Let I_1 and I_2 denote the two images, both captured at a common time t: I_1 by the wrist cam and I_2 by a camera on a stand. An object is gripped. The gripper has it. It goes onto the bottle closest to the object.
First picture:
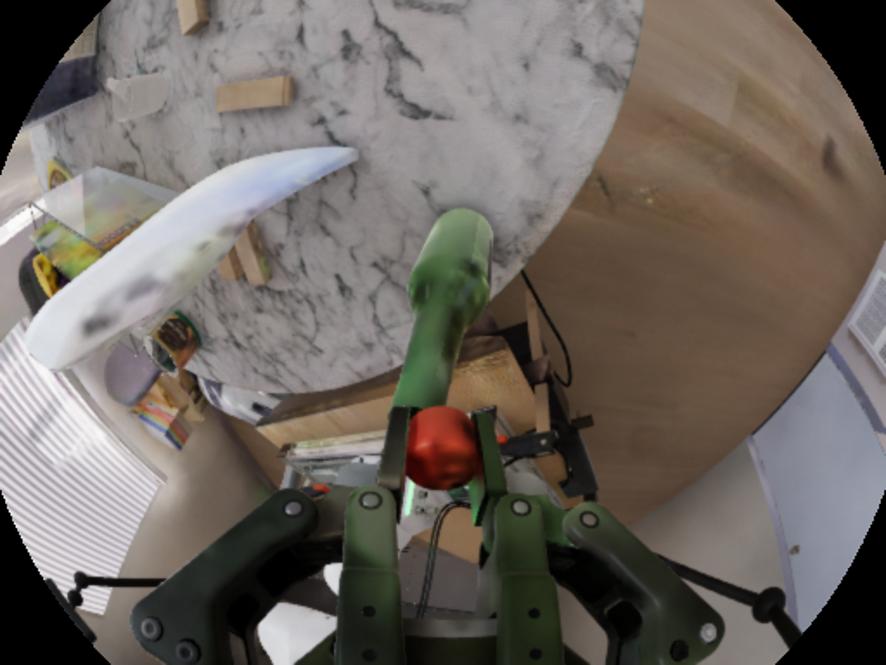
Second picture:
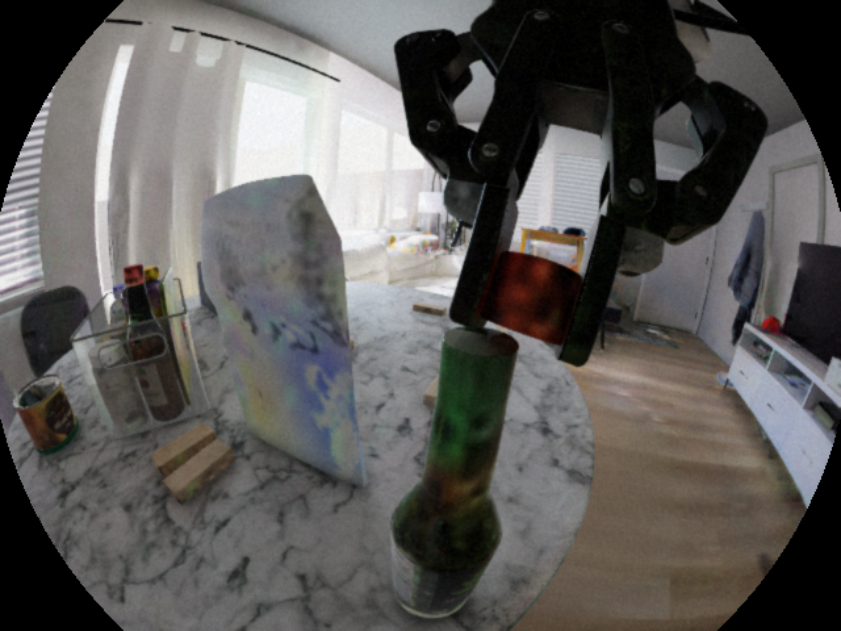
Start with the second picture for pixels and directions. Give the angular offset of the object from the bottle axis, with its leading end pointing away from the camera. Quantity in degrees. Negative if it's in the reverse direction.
-15

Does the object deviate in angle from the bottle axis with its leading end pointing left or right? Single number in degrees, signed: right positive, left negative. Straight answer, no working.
-10

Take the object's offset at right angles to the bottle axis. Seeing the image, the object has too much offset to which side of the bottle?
The right

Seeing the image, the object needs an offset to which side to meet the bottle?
The left
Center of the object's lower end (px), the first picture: [441, 432]
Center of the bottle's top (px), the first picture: [414, 423]
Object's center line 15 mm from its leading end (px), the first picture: [441, 462]
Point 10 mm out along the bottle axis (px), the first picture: [409, 445]
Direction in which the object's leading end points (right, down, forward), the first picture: [-0.02, -0.42, 0.91]
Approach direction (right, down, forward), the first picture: [0.15, -0.63, 0.76]
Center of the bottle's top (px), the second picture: [480, 339]
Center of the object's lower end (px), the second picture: [522, 330]
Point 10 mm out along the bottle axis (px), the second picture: [485, 304]
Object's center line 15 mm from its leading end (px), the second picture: [539, 277]
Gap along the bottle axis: 4 mm
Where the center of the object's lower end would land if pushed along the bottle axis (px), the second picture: [520, 343]
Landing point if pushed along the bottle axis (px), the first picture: [442, 423]

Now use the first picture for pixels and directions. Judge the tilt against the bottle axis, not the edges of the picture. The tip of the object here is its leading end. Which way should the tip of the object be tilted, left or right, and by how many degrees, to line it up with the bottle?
Right, 7 degrees

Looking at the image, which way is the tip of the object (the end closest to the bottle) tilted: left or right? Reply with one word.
left
